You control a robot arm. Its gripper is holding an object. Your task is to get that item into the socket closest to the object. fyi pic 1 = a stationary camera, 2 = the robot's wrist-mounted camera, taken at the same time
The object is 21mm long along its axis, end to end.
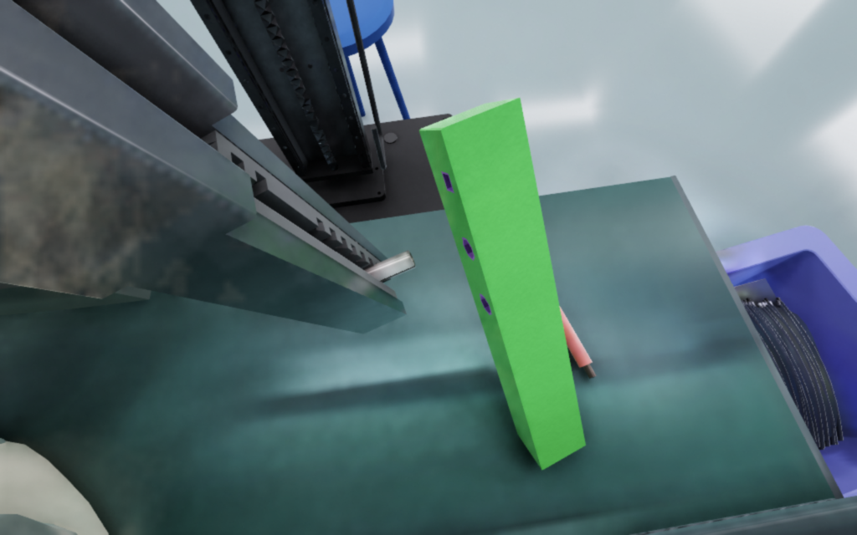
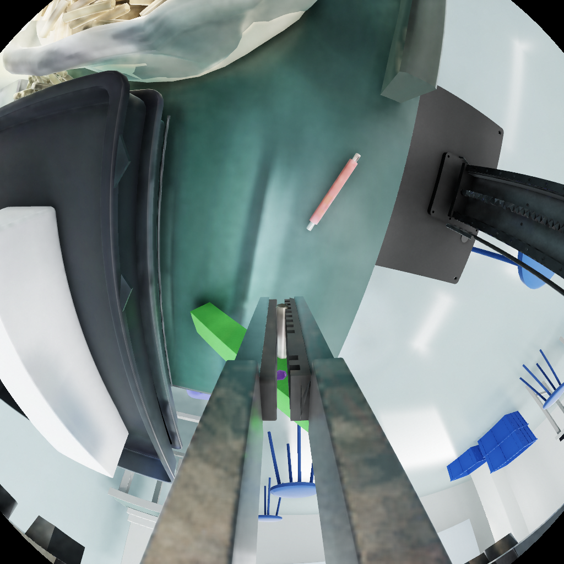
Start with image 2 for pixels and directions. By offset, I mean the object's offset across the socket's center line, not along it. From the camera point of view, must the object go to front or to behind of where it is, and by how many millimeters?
To behind, 2 mm
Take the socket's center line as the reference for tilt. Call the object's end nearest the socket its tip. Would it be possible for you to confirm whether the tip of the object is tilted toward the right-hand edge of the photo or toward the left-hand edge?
It is tilted toward the left-hand edge.
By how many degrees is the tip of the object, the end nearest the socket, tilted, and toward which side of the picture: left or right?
6° to the left
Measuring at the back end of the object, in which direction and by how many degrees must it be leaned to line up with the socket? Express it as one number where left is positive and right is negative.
+6°
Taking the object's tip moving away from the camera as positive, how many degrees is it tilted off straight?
-9°
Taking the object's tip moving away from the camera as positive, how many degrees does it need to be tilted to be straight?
9°
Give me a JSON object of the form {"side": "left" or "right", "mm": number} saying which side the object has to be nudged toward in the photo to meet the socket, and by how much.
{"side": "left", "mm": 2}
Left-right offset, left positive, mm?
-2 mm
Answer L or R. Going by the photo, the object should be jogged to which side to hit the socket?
L
